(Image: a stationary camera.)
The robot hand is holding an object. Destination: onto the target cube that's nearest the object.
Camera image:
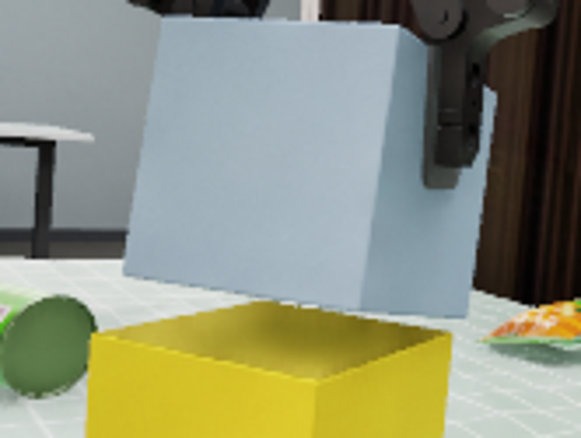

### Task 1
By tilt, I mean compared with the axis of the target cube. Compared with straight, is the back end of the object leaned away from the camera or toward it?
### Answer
Away from the camera
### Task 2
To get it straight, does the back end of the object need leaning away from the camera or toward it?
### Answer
Toward the camera
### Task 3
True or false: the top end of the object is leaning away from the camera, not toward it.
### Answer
True
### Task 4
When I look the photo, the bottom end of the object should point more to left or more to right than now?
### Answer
right
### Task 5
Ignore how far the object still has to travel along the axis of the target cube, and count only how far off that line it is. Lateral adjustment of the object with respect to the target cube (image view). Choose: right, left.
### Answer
Left
